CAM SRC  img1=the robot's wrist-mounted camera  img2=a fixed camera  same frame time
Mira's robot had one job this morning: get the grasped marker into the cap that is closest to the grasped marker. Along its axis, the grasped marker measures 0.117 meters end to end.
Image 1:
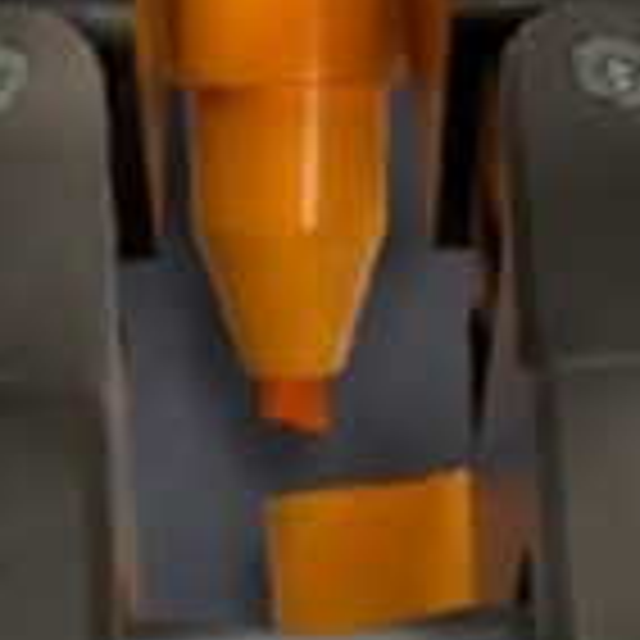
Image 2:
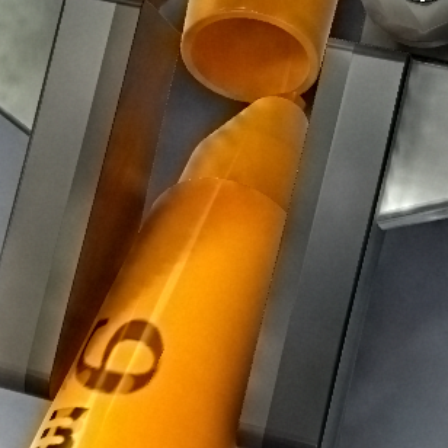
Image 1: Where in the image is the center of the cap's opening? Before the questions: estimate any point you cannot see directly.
(373, 485)
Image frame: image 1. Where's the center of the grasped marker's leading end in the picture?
(300, 438)
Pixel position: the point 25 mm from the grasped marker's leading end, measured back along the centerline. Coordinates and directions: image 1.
(293, 98)
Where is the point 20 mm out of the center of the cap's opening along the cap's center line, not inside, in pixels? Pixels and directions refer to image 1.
(335, 217)
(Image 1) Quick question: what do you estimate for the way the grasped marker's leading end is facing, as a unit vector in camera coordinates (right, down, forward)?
[0.01, 0.99, 0.11]
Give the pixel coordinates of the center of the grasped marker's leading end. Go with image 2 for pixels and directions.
(285, 96)
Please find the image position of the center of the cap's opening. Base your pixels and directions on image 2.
(249, 58)
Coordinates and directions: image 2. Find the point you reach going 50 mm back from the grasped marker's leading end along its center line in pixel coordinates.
(151, 404)
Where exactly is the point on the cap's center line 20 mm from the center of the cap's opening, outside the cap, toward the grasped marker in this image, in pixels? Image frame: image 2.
(218, 197)
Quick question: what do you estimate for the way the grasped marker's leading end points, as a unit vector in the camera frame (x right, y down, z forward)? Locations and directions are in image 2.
[0.33, -0.59, 0.73]
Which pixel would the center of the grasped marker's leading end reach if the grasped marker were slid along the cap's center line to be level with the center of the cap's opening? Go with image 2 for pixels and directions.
(291, 68)
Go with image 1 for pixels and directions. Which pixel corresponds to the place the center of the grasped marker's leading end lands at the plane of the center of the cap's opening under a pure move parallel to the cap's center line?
(308, 494)
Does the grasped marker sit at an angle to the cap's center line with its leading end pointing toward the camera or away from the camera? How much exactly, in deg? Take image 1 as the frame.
away, 13 degrees
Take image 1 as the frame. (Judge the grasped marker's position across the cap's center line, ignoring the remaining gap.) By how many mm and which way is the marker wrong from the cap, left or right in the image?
5 mm left
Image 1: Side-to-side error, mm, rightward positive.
-5 mm
